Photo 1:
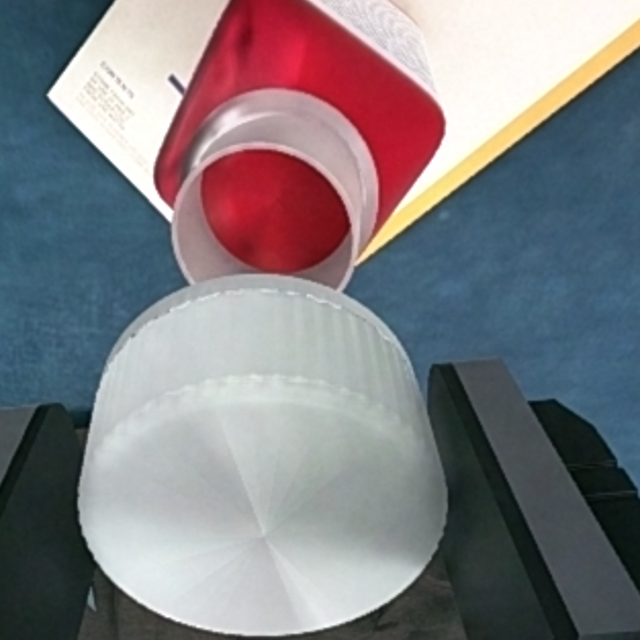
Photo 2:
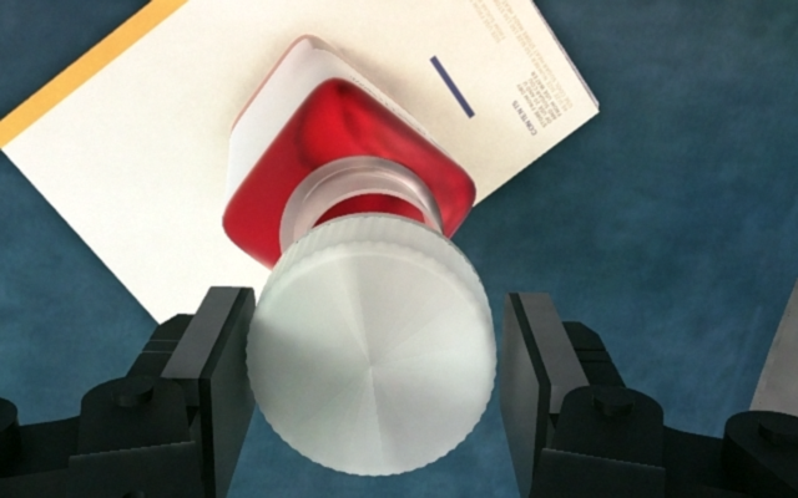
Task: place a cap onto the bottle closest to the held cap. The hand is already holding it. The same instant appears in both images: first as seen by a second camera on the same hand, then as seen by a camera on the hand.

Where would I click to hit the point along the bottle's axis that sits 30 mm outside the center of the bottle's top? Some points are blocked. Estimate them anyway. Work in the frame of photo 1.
[233, 325]

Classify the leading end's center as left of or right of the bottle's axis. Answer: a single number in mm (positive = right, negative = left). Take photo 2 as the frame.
-4

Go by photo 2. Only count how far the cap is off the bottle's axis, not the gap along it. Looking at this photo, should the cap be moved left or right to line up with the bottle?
It should be moved right.

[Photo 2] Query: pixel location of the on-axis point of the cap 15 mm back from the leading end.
[372, 357]

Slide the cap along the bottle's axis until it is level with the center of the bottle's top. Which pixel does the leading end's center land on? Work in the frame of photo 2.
[347, 244]

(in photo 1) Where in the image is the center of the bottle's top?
[263, 242]

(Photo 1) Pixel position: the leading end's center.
[258, 418]

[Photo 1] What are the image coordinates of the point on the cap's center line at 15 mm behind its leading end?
[261, 502]

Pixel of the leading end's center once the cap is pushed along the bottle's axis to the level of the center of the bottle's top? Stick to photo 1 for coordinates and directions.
[297, 263]

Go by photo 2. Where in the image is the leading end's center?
[375, 324]

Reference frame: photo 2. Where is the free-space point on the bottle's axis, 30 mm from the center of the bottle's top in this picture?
[393, 311]

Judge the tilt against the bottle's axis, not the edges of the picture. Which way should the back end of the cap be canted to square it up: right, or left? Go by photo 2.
It should be canted right.

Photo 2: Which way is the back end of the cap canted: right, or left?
It's canted left.

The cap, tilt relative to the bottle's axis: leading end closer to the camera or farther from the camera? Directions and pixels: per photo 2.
farther

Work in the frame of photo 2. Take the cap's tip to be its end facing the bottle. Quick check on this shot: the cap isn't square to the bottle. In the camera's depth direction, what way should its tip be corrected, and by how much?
Toward the camera, 5°

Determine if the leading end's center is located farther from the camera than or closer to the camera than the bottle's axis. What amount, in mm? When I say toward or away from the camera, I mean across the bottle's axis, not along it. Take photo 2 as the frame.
closer, 6 mm

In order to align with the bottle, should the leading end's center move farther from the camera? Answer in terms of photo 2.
yes

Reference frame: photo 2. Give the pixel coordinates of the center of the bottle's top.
[373, 262]
